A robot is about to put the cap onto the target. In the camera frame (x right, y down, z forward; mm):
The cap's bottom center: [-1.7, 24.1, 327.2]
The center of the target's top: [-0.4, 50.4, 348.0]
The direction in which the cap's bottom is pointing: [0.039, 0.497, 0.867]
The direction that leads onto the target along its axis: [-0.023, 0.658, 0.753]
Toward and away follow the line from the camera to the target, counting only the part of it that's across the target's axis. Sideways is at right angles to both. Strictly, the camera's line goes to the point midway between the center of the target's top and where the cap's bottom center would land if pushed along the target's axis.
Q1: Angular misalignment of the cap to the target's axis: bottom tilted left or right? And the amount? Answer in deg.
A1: right, 3°

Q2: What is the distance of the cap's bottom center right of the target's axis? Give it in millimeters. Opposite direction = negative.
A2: -2.2

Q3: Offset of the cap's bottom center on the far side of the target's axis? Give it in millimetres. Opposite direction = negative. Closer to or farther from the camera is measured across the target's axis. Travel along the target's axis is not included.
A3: +6.1

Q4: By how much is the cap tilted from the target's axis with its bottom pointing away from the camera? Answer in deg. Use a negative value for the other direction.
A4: +11
